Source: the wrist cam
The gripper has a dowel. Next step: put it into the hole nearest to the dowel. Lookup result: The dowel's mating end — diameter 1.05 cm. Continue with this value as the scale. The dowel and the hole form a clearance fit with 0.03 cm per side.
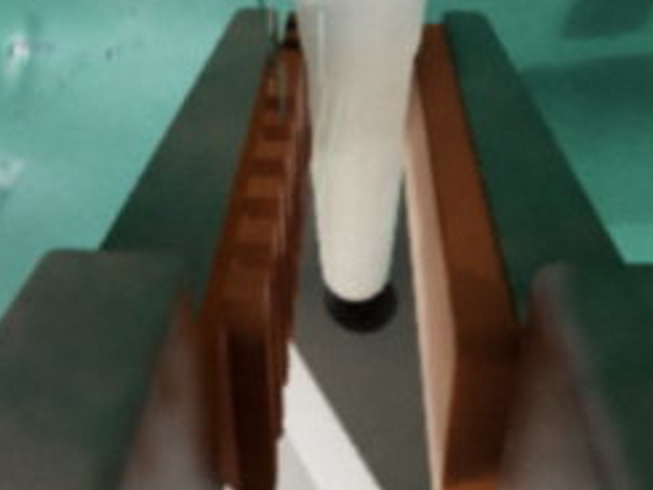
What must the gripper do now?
Swing the dowel's rear end 11.7° away from the camera, pivoting on its leading end. Move the dowel 1.6 mm right. Then push it straight in.
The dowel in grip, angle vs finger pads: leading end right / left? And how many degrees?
0.4° right
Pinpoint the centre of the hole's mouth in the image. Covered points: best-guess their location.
(361, 299)
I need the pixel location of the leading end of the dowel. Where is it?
(355, 269)
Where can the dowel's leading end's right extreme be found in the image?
(389, 273)
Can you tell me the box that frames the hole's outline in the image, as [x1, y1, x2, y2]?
[327, 269, 395, 331]
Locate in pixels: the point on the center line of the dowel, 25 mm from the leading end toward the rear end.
(356, 205)
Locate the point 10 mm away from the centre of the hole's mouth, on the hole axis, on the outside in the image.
(365, 268)
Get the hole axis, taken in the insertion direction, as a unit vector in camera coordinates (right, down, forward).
[-0.04, 0.69, 0.72]
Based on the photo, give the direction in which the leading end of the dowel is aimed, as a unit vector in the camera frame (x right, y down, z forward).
[0.02, 0.54, 0.84]
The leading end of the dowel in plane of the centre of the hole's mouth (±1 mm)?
No
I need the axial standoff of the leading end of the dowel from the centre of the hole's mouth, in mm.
9.4
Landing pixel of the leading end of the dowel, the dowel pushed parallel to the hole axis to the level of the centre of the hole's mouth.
(352, 297)
